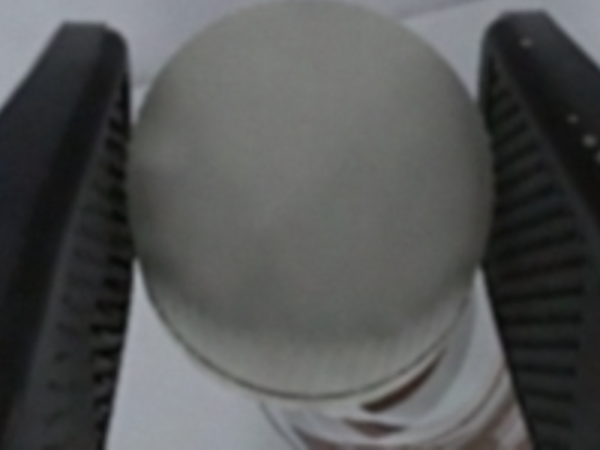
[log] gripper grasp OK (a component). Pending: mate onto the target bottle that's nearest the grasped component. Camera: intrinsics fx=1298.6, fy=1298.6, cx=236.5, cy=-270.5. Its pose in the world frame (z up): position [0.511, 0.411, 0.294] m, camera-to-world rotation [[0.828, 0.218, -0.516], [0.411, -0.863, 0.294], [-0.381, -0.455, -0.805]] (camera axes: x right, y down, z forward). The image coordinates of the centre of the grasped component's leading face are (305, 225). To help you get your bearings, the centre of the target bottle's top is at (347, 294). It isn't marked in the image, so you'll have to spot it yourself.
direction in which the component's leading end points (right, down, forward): [0.02, 0.67, 0.74]
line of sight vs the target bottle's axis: 19 degrees
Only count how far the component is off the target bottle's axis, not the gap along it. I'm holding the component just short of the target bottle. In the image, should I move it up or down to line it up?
down
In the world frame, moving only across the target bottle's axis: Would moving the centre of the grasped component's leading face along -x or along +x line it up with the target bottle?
+x
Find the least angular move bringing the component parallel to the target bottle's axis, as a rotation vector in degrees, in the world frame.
[21, -13, 0]
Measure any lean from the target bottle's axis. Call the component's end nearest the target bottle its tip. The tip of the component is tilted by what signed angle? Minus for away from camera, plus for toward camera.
-15°
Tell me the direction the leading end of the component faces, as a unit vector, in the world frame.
[-0.22, -0.36, -0.91]
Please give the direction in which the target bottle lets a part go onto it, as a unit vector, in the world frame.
[0.00, 0.00, -1.00]
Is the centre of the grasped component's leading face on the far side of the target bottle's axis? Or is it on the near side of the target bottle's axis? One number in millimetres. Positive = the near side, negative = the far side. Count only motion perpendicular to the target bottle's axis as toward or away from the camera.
-2.5
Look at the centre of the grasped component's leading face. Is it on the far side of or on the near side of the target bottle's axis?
far side
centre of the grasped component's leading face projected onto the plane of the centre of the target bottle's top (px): (338, 239)
